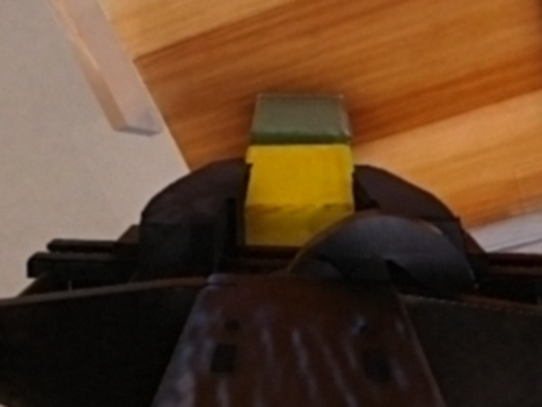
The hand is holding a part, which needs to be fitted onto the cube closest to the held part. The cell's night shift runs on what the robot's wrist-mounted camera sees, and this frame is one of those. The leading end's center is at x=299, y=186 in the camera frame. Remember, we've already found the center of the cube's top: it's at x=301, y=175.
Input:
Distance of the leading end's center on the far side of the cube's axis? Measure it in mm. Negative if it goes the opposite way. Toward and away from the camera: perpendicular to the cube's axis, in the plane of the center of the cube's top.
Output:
0
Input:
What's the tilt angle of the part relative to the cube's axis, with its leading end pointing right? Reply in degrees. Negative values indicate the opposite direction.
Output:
+1
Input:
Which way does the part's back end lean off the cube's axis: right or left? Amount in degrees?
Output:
1° left
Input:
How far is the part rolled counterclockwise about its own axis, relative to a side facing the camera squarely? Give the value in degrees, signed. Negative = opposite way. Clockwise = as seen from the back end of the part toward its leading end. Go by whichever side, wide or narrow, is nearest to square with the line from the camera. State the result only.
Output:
+2
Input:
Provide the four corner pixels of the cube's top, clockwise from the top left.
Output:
x=250, y=131, x=353, y=131, x=349, y=215, x=253, y=215
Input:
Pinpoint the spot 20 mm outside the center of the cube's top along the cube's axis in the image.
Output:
x=302, y=216
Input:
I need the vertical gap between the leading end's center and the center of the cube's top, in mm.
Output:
6
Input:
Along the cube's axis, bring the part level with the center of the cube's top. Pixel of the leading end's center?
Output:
x=299, y=175
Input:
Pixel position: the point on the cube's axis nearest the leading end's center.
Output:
x=301, y=186
